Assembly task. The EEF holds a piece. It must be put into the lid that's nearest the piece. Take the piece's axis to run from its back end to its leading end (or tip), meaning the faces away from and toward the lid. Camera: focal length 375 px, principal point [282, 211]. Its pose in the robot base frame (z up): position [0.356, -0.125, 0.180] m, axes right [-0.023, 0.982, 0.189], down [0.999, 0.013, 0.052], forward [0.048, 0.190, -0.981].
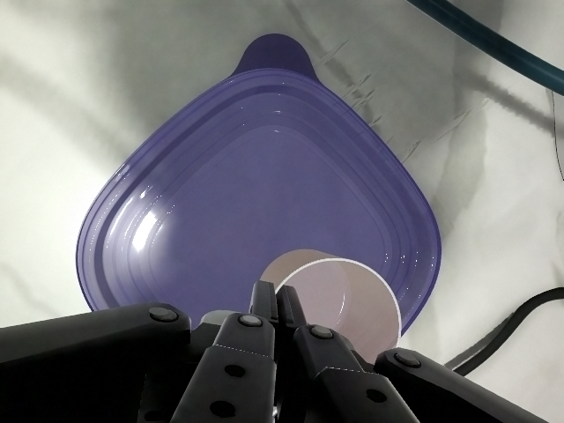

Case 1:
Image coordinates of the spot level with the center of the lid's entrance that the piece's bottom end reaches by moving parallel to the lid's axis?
[292, 285]

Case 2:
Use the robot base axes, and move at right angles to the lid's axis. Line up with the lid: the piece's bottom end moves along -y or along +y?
-y

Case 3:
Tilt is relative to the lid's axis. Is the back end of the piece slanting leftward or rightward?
It slants leftward.

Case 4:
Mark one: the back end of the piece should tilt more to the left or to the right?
right

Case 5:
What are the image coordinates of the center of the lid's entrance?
[276, 258]

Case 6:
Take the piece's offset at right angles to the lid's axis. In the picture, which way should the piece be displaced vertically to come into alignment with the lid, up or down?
Up

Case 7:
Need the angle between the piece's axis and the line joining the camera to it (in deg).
18°

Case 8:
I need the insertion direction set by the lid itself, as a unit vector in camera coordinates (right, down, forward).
[-0.19, -0.05, 0.98]

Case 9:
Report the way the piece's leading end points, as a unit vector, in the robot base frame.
[0.04, 0.03, -1.00]

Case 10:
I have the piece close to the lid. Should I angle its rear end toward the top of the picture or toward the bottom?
Bottom

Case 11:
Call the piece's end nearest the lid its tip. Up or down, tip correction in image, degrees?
Up 2°

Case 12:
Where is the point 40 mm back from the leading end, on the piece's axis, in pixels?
[327, 322]

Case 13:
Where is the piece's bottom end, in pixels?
[302, 296]

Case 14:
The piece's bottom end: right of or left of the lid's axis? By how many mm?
Right, 8.5 mm

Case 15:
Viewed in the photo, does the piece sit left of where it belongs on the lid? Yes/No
No

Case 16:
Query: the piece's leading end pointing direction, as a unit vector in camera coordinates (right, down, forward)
[-0.16, -0.01, 0.99]

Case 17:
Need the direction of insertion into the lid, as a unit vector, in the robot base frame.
[0.00, 0.00, -1.00]

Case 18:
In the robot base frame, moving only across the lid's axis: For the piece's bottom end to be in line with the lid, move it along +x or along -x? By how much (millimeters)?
-x, 13.8 mm
